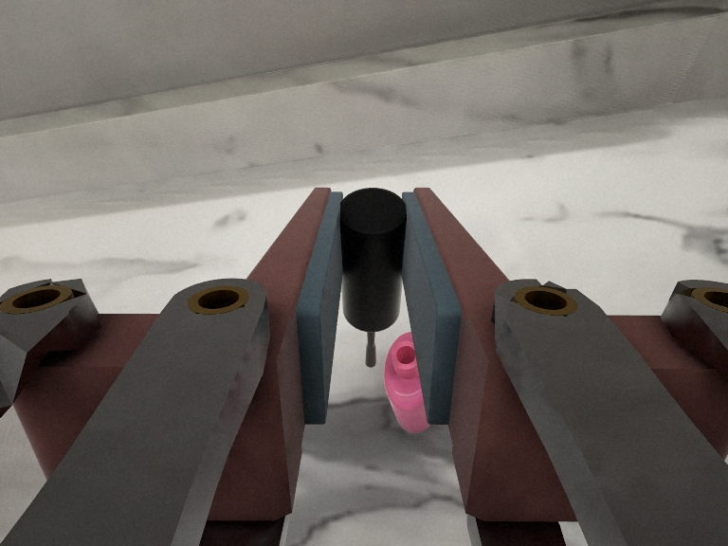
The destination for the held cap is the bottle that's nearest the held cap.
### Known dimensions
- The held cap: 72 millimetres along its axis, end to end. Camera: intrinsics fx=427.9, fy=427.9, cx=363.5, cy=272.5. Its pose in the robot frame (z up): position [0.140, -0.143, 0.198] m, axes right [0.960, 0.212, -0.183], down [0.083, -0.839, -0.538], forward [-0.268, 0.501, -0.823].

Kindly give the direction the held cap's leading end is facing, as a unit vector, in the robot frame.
[-0.15, -0.14, -0.98]
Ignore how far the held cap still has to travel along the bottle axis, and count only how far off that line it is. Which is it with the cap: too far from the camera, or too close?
Too close to the camera, 1.4 mm.
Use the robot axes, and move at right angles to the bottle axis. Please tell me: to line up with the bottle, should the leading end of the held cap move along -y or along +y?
+y
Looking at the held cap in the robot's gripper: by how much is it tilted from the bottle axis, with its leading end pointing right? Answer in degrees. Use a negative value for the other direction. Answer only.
-12
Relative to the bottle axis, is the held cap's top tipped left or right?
right
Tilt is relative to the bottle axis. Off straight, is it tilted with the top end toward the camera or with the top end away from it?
Top away
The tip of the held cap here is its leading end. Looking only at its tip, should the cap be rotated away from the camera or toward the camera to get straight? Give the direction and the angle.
Away from the camera, 3°
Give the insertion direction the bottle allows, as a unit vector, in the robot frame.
[0.00, 0.00, -1.00]
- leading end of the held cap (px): (370, 362)
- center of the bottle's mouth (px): (405, 354)
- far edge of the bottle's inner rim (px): (402, 346)
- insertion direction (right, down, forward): [0.18, 0.54, 0.82]
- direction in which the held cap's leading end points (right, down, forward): [0.01, 0.63, 0.77]
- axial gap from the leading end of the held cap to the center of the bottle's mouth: 8.0 mm
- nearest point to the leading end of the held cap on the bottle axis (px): (403, 346)
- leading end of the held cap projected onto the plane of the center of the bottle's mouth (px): (374, 370)
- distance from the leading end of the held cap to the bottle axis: 12.9 mm
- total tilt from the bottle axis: 12°
